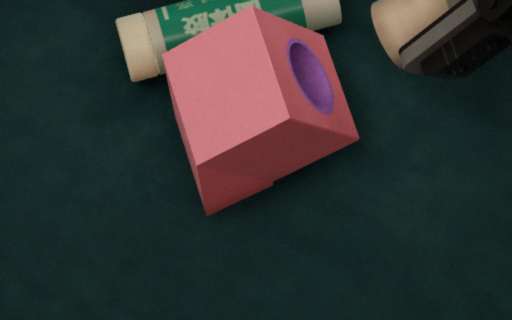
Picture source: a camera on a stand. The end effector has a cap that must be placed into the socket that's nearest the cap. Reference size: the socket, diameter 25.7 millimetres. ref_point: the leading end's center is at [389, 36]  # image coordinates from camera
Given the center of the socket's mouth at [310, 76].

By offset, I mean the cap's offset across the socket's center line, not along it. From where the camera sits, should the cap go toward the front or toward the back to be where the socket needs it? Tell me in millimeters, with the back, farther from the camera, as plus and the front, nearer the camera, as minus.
-4.8 mm
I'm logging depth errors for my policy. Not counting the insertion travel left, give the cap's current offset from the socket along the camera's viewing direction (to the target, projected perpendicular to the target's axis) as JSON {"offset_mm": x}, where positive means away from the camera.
{"offset_mm": 4.8}
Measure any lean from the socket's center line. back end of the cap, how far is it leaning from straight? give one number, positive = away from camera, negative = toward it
+2°
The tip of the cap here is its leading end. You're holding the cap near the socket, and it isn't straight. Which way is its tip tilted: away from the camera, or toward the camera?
toward
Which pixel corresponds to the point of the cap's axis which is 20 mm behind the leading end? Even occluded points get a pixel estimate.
[441, 10]
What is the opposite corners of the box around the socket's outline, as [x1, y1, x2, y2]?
[289, 42, 331, 109]
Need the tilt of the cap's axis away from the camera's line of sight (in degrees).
73 degrees
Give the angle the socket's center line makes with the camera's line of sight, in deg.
68 degrees
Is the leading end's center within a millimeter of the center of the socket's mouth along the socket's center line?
No
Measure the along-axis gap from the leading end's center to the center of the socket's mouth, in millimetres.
30.4 mm
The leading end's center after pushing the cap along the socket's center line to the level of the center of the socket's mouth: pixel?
[315, 74]
